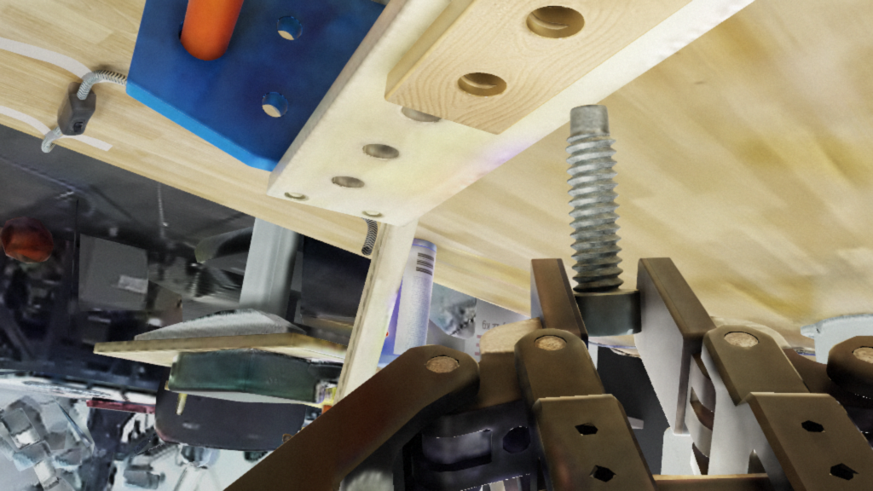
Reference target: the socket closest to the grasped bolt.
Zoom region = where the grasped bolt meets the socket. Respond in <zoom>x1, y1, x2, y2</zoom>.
<zoom>410, 0, 830, 420</zoom>
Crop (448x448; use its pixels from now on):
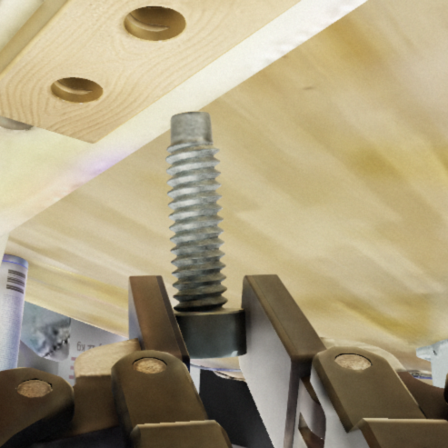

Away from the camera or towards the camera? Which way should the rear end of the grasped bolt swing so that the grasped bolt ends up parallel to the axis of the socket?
towards

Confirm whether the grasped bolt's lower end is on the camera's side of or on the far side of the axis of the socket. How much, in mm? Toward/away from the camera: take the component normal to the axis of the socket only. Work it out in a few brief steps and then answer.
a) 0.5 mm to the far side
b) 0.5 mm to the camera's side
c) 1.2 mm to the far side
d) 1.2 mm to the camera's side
Leading end at (190, 114), socket at (154, 25)
Gap along the axis ≈ 20.8 mm
Pushed straight in, it lands at (195, 28)
Its miss has a component of 3.2 px away from the camera
Scale that way ≈ 2.59 px/mm
Offset = 3.2 / 2.59 = 1.2 mm
Answer: c

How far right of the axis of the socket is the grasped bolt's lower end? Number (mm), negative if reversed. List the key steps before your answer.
Leading end at (190, 114), socket at (154, 25)
Gap along the axis ≈ 20.8 mm
Pushed straight in, it lands at (195, 28)
Its miss has a component of 40.6 px right
Scale that way ≈ 4.62 px/mm
Offset = 40.6 / 4.62 = 8.8 mm
Answer: 8.8

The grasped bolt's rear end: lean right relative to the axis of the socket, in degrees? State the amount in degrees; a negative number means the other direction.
7
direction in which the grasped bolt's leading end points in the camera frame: [-0.05, -1.00, 0.02]
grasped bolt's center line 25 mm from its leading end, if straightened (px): (183, 225)
